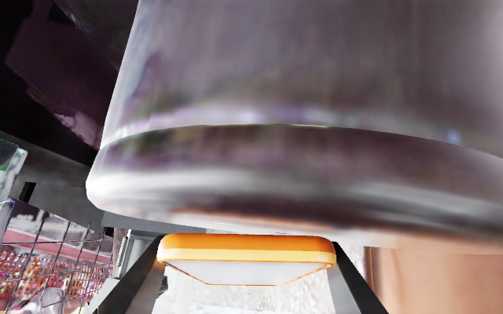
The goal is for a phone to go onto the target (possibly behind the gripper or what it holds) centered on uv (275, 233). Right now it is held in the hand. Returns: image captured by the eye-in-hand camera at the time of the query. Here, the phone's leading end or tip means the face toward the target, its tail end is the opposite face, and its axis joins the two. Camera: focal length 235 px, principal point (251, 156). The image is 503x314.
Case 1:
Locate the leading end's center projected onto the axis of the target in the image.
(273, 260)

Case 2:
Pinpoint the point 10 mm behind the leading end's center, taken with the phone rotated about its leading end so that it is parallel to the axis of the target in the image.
(243, 275)

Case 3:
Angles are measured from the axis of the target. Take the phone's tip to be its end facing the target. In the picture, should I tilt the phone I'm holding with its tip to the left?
No

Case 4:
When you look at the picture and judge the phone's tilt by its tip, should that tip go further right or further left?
The tip should go further right.

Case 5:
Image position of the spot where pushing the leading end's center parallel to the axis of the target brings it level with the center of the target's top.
(249, 229)

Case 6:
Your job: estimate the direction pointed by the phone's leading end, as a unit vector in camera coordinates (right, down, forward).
[0.01, -0.85, 0.53]

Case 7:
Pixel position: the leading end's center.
(245, 260)

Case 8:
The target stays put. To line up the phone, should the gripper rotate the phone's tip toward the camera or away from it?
Rotate the tip 12° toward the camera.

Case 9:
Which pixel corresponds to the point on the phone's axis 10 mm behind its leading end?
(245, 275)

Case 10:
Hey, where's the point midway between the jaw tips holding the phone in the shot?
(251, 240)

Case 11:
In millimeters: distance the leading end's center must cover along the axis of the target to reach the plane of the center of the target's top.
21.7 mm
